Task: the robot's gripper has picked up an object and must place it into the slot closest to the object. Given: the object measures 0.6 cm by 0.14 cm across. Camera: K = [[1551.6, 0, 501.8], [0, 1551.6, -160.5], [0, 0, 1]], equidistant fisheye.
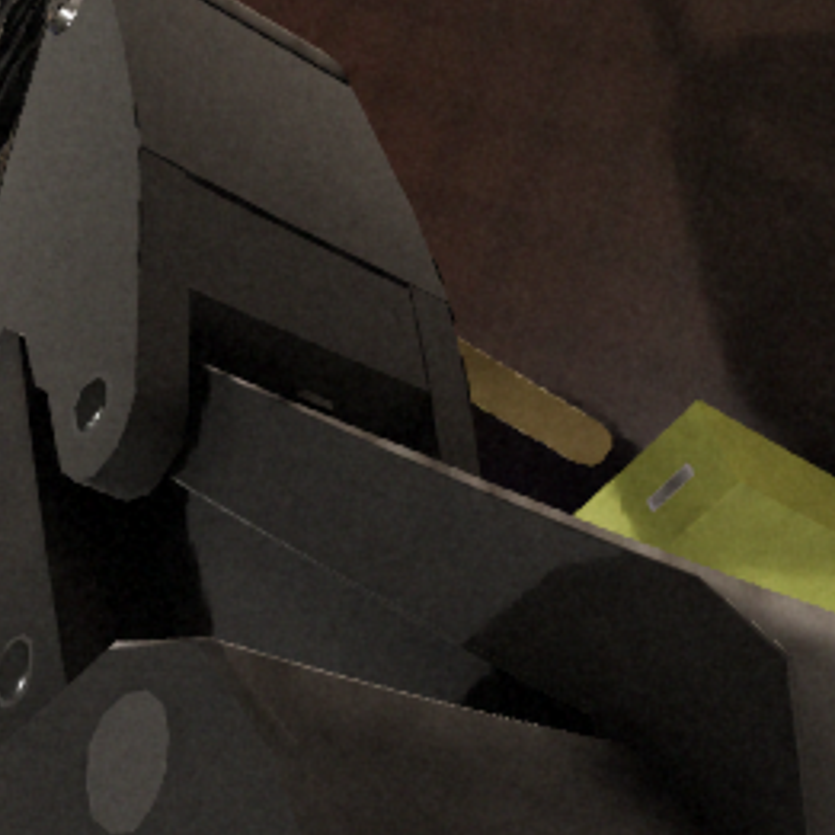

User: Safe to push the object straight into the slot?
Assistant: No. Swing the object's tail end 10° toward the viewer, pivoting on its leading end. Roll it 20° clockwise, as seen from its tail end. Then guide it straight in.
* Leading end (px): (605,452)
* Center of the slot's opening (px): (670,487)
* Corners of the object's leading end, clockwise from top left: (614,434), (618,437), (596,470), (592,467)
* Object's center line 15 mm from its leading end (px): (512,398)
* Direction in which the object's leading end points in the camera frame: [0.78, 0.59, 0.21]
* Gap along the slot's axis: 12.4 mm
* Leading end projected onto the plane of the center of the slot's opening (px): (670,487)
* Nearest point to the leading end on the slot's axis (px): (605,453)
